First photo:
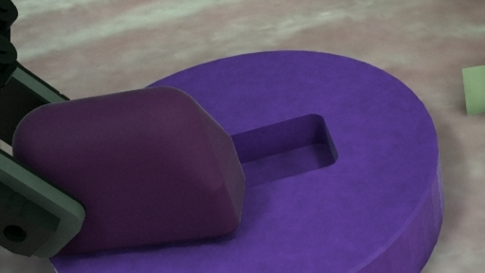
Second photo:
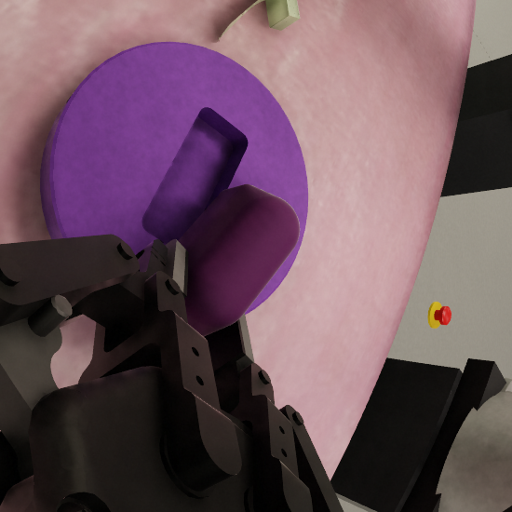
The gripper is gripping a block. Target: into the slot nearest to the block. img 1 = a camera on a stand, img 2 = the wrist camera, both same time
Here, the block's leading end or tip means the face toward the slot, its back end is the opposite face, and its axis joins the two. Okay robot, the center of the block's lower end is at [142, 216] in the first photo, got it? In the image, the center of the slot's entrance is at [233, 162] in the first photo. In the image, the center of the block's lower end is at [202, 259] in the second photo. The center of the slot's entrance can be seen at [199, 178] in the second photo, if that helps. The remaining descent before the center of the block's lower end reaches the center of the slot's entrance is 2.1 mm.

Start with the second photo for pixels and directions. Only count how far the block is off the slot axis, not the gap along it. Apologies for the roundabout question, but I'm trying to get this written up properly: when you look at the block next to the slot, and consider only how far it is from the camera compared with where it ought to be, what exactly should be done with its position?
Move it farther from the camera
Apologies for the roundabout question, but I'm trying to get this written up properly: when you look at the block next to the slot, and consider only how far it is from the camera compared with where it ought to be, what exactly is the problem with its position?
It's too close to the camera
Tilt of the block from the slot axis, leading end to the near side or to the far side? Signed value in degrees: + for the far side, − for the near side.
3
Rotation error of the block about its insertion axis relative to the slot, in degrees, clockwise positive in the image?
+14
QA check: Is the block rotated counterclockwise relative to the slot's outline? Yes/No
No
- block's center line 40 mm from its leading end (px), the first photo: [97, 111]
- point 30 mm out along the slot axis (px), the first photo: [210, 87]
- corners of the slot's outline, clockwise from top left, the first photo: [133, 162], [320, 110], [341, 162], [138, 218]
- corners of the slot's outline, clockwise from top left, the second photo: [204, 102], [250, 139], [193, 261], [137, 225]
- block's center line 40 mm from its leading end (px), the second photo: [255, 259]
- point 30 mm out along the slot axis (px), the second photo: [238, 165]
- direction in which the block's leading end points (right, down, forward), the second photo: [-0.41, 0.05, 0.91]
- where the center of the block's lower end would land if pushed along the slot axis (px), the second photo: [199, 259]
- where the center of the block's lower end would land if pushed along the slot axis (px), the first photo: [144, 221]
